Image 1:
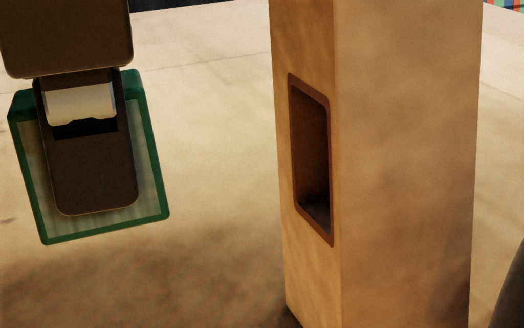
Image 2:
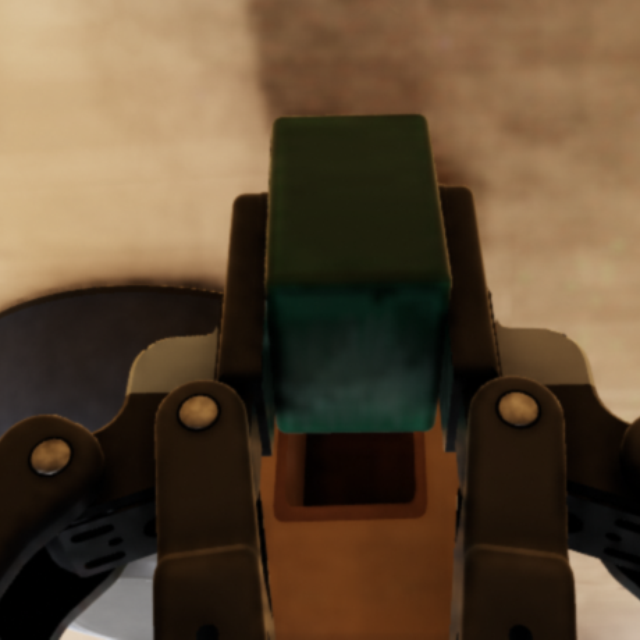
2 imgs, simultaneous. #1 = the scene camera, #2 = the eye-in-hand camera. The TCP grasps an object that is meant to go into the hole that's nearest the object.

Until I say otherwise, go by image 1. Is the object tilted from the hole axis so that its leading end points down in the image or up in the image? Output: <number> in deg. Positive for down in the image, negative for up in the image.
-1

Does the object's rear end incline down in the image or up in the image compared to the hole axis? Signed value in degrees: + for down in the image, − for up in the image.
1

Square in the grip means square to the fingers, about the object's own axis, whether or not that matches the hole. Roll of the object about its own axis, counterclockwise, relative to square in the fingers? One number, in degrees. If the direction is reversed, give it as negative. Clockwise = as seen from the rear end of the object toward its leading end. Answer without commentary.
1

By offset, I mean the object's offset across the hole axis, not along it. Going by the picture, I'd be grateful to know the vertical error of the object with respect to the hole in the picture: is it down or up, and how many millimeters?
Up, 13.4 mm

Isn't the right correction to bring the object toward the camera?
Yes

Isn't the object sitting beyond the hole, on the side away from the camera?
Yes

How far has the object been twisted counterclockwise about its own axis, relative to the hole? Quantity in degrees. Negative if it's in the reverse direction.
3

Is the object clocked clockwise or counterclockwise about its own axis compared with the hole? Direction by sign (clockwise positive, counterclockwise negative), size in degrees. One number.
-3

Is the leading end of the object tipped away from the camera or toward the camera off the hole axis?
toward

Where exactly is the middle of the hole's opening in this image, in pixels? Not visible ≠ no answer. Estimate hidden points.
[310, 158]

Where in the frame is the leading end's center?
[154, 141]

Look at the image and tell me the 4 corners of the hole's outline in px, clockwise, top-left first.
[290, 82], [326, 107], [330, 237], [295, 201]

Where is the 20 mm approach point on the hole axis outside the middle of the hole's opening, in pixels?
[247, 171]

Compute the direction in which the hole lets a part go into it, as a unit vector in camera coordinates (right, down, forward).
[0.94, -0.18, 0.29]

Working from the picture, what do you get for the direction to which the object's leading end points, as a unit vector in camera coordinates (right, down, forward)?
[0.97, -0.21, 0.14]

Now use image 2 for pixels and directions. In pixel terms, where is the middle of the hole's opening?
[350, 419]

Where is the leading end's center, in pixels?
[351, 343]

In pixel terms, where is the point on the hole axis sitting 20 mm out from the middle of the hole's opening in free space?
[338, 368]

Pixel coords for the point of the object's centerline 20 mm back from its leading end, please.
[352, 263]

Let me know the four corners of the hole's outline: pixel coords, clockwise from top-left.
[293, 347], [410, 340], [416, 502], [283, 507]

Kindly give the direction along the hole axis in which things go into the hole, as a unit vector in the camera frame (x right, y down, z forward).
[0.17, 0.66, 0.73]

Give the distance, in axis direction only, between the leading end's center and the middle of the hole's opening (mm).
45.2

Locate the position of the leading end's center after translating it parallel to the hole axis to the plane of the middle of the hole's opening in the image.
[378, 467]

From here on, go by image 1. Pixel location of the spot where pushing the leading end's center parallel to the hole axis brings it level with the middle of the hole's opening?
[300, 115]

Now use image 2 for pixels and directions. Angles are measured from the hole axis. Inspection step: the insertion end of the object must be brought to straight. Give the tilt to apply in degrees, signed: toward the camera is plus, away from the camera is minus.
-3°
